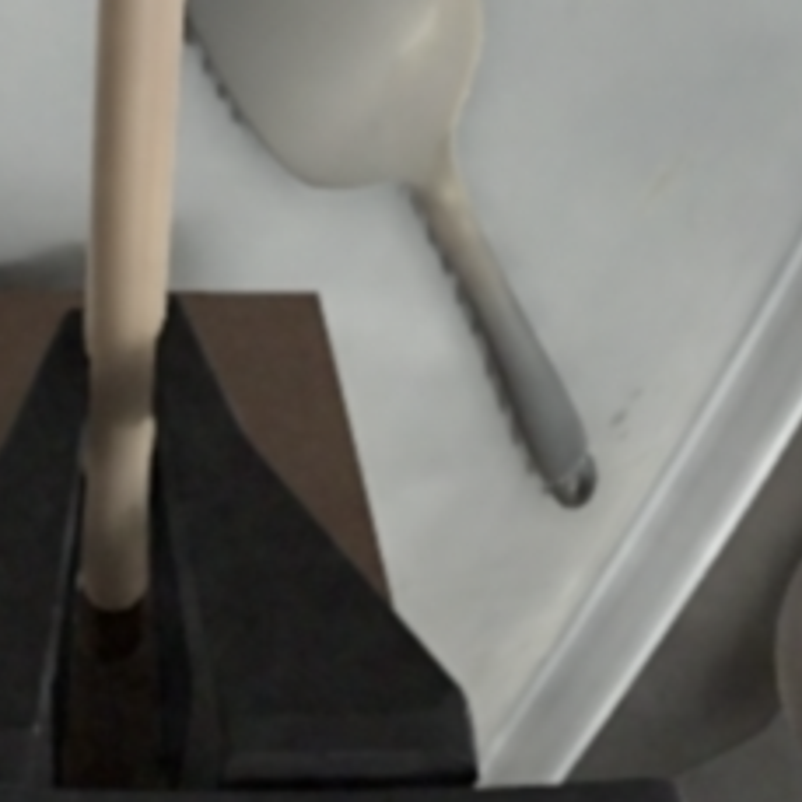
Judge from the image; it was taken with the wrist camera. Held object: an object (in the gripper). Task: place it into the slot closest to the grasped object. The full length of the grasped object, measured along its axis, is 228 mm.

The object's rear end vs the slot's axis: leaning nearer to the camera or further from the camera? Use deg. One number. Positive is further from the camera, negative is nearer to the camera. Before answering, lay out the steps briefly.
If it were straight, the object would be seen about 42° from end-on
It's seen about 50° from end-on
Its rear end leans 50 - 42 = 8° further from the camera, so its leading end points nearer to the camera
Final answer: +8

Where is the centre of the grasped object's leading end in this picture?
[115, 577]

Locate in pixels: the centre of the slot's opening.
[116, 585]

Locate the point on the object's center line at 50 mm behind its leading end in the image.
[128, 230]

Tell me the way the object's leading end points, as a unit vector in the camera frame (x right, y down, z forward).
[-0.07, 0.88, 0.47]

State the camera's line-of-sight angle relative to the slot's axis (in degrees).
42 degrees

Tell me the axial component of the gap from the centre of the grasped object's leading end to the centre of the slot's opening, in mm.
1.3 mm

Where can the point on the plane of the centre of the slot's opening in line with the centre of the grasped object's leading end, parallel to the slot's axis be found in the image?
[114, 583]

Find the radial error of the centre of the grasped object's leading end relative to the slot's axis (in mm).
0.3 mm
